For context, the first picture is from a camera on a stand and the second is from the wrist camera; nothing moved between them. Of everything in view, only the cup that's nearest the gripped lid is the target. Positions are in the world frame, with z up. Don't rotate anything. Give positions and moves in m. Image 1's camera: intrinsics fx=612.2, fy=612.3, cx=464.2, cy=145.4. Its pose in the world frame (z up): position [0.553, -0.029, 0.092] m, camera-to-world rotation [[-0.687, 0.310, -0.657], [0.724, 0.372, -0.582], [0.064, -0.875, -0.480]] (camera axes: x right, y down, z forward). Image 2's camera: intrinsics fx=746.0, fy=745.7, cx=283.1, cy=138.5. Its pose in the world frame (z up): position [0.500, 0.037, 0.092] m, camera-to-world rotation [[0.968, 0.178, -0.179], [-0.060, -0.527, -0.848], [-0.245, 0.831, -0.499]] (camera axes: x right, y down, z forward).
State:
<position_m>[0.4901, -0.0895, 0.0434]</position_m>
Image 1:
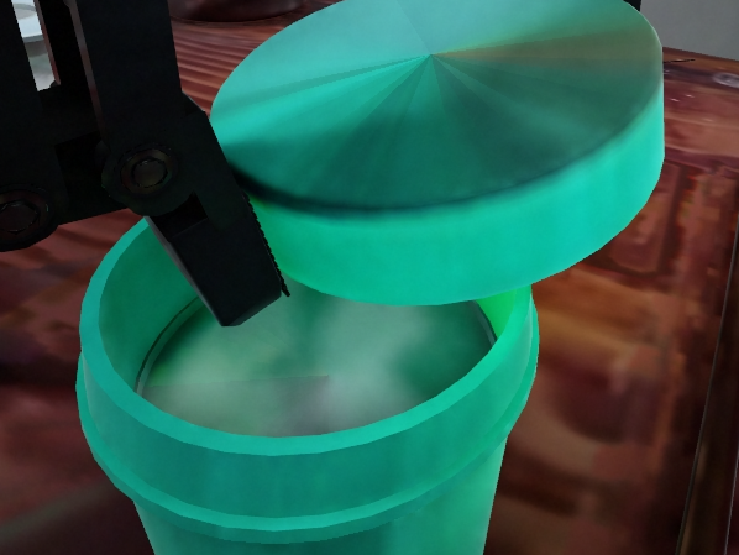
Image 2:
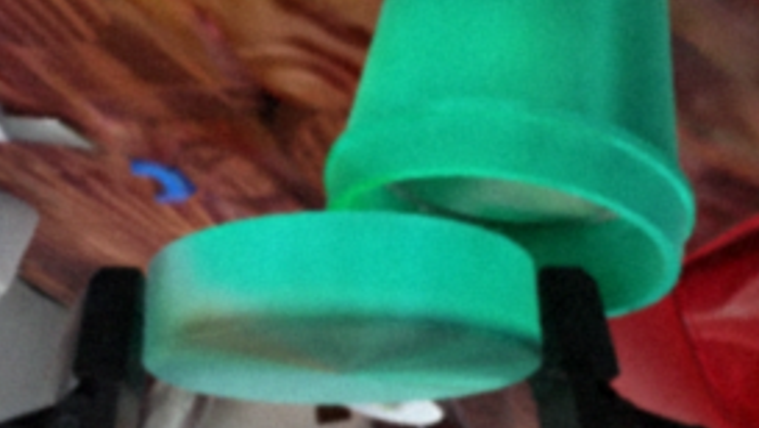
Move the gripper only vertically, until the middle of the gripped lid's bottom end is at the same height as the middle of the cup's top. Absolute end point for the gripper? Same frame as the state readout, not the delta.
[0.4901, -0.0895, 0.0329]
